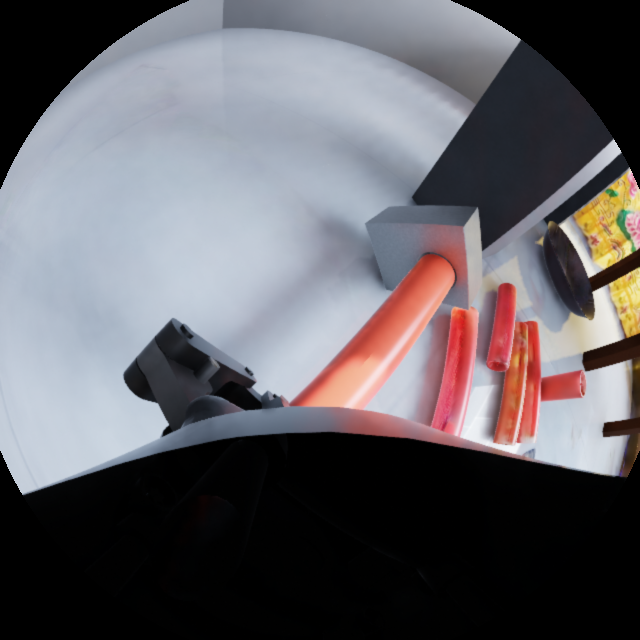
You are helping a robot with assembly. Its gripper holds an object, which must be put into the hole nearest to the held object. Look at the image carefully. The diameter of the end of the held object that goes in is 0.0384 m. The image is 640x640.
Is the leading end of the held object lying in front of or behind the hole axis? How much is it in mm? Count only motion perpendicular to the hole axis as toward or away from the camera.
in front, 2 mm
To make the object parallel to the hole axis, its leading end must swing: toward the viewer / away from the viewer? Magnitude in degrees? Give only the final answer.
away, 1°
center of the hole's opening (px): (435, 272)
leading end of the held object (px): (436, 271)
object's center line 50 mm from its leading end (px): (411, 304)
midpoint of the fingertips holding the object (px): (297, 433)
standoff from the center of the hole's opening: 1 mm
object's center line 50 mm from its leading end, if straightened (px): (411, 304)
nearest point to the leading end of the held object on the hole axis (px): (435, 272)
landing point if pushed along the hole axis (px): (436, 271)
